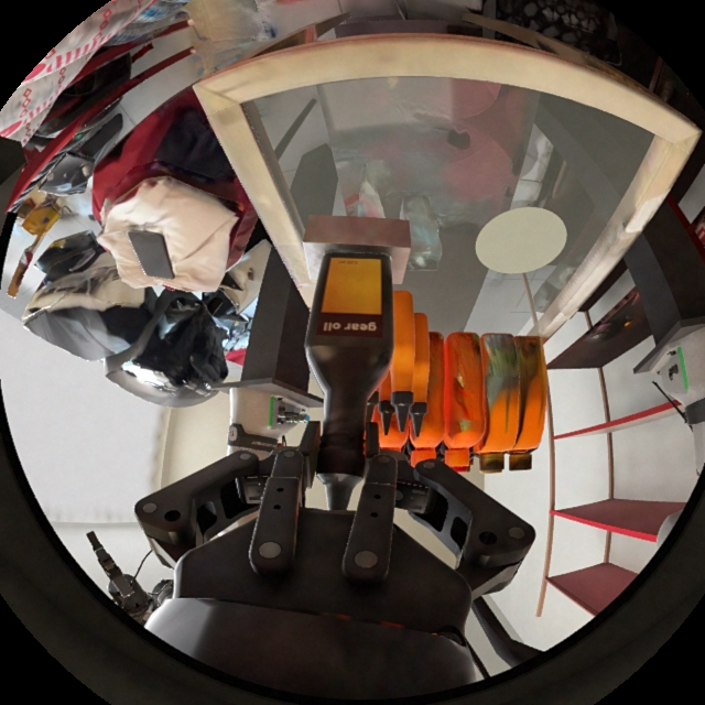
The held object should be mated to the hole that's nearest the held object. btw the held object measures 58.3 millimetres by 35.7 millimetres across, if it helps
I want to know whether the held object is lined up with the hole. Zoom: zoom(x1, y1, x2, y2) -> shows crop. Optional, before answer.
zoom(190, 170, 500, 480)
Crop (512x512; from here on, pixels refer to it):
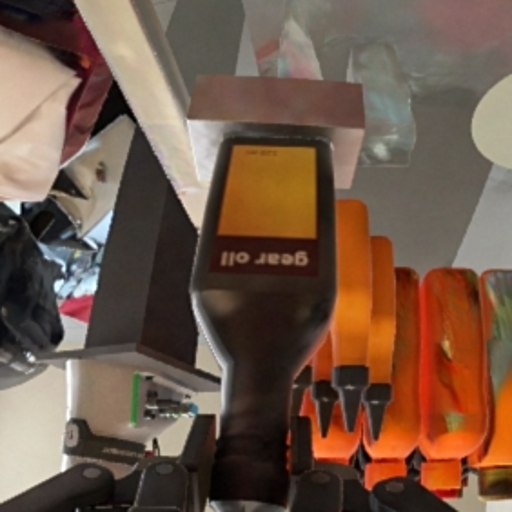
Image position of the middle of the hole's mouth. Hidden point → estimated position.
(275, 155)
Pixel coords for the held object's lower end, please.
(275, 160)
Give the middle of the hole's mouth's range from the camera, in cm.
25.8 cm
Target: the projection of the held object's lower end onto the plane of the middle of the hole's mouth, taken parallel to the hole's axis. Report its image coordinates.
(275, 155)
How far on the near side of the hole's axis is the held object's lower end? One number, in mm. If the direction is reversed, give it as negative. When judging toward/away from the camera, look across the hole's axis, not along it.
+0.2
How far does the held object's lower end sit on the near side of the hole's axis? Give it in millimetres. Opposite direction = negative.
+0.2
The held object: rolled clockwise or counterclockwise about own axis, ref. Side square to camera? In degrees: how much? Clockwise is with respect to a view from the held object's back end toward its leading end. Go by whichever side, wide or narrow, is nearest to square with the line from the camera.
4 deg counterclockwise
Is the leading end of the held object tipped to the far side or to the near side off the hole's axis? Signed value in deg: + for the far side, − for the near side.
+13
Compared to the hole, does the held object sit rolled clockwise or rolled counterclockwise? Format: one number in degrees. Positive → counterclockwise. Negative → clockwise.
+2
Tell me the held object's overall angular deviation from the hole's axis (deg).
13
